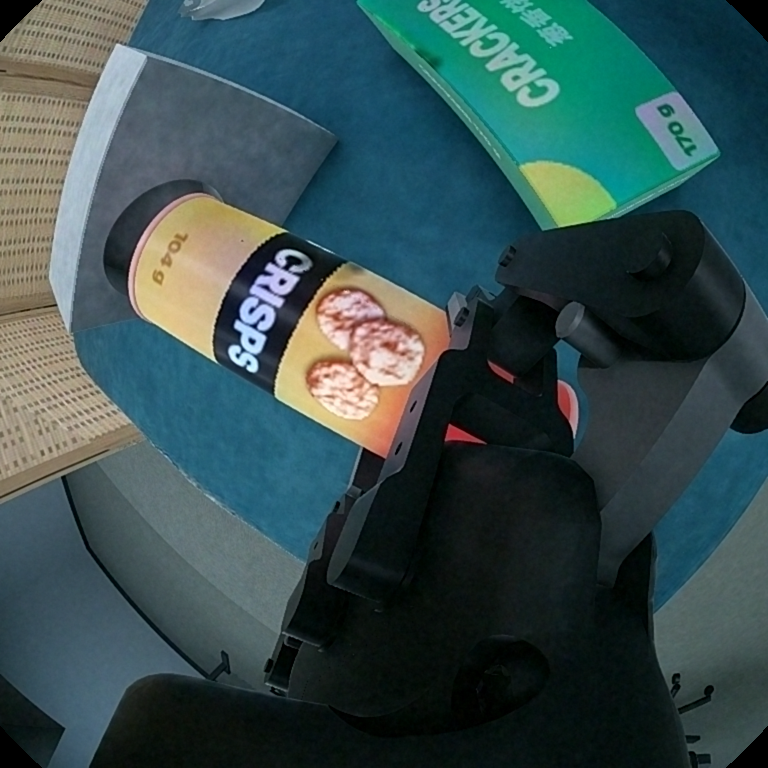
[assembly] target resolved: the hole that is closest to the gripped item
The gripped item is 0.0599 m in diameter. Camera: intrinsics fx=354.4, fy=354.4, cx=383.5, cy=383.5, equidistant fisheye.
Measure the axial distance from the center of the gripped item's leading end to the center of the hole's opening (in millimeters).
13.4 mm
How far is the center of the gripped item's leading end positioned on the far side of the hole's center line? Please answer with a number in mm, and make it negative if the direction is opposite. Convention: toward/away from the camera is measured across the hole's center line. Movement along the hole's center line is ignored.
0.2
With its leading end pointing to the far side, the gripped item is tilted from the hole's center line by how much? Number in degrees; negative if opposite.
-4
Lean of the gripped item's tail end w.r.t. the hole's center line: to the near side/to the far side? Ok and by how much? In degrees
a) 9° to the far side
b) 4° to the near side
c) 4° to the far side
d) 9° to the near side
c
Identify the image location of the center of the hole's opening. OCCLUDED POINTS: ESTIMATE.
(167, 242)
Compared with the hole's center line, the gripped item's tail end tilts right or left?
right
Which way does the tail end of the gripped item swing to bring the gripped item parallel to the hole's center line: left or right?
left
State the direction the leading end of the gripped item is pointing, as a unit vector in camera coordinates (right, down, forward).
[-0.88, -0.48, -0.03]
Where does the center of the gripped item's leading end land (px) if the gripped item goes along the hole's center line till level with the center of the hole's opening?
(167, 242)
